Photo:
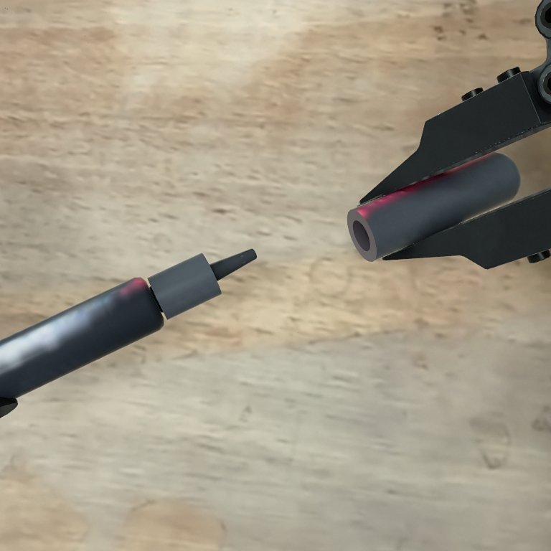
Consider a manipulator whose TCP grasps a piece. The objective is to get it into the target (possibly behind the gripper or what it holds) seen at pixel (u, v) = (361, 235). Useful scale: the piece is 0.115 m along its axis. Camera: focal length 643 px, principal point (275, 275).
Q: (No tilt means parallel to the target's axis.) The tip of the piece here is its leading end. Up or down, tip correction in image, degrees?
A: Down 3°

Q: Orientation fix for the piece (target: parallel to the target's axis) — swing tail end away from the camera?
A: no

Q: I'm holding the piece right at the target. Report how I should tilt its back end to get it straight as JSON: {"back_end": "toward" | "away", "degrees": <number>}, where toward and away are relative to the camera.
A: {"back_end": "toward", "degrees": 4}

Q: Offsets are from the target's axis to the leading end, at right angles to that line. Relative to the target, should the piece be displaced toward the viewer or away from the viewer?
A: Away from the viewer

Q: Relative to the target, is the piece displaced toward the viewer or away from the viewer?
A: Toward the viewer

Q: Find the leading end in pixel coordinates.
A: (255, 253)

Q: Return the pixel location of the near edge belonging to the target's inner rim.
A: (367, 233)

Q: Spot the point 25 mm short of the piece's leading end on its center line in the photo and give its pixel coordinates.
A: (166, 295)

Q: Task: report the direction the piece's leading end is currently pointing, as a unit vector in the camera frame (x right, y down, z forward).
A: [0.89, -0.43, 0.17]

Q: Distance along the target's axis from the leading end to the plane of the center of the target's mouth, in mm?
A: 30 mm

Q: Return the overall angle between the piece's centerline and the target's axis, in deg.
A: 5
